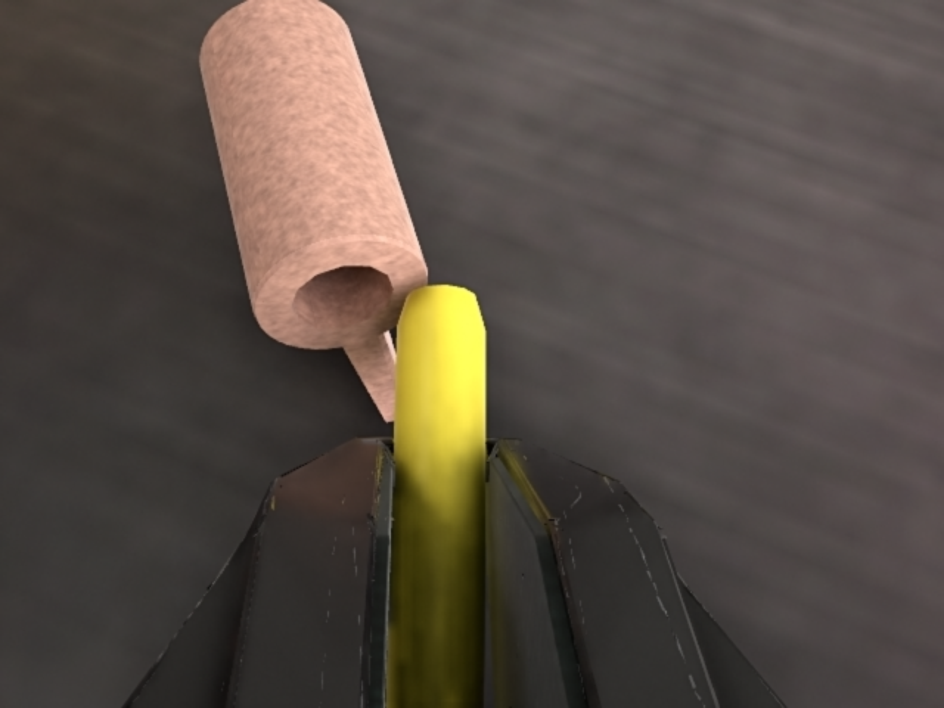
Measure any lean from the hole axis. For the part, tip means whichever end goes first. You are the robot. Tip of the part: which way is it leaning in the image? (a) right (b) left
a
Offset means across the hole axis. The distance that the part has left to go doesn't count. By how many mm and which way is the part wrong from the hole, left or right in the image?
8.9 mm right
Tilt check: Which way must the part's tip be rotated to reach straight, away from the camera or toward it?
The tip must be rotated 11° away from the camera.
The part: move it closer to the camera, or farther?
Closer
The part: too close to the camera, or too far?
Too far
